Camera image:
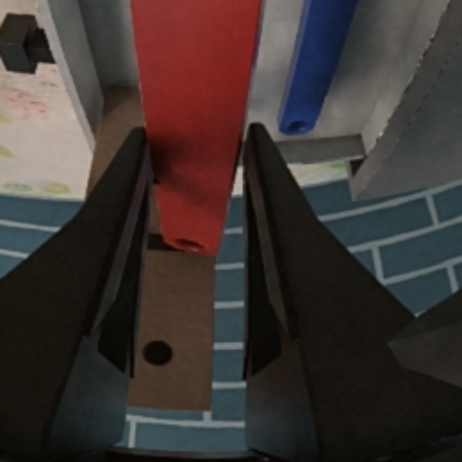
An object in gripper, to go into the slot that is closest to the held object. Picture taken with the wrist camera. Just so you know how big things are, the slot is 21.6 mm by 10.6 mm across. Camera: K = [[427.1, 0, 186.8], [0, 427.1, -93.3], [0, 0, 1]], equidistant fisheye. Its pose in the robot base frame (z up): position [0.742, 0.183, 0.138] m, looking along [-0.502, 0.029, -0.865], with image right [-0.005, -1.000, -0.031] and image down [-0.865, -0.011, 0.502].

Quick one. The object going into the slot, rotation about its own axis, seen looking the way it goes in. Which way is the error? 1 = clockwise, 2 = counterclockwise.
1
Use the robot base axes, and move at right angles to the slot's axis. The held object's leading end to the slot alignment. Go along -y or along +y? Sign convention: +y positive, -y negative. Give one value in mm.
+11
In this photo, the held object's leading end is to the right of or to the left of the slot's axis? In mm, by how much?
Right, 10 mm
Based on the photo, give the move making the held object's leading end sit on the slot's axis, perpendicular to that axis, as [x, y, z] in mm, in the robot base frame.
[-0.2, 10.8, -2.8]
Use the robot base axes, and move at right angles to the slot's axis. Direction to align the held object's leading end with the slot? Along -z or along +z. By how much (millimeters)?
-z, 3 mm
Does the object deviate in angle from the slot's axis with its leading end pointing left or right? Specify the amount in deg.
Left, 1 degree
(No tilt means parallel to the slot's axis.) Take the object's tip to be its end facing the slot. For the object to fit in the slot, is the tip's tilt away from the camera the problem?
No
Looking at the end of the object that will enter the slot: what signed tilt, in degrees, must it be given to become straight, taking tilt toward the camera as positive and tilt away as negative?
-2°
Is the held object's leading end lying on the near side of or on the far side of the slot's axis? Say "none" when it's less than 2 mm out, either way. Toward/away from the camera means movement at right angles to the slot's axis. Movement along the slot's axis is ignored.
Near side
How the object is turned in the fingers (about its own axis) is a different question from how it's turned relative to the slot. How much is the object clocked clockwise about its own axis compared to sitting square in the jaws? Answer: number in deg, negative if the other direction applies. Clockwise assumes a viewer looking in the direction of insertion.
+15
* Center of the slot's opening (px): (166, 238)
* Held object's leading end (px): (193, 241)
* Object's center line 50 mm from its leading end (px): (194, 193)
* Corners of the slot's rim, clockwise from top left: (139, 225), (194, 228), (193, 252), (137, 248)
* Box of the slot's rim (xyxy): [137, 225, 194, 252]
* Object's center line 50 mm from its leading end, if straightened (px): (191, 198)
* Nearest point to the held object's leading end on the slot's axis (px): (164, 234)
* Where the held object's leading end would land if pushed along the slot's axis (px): (193, 246)
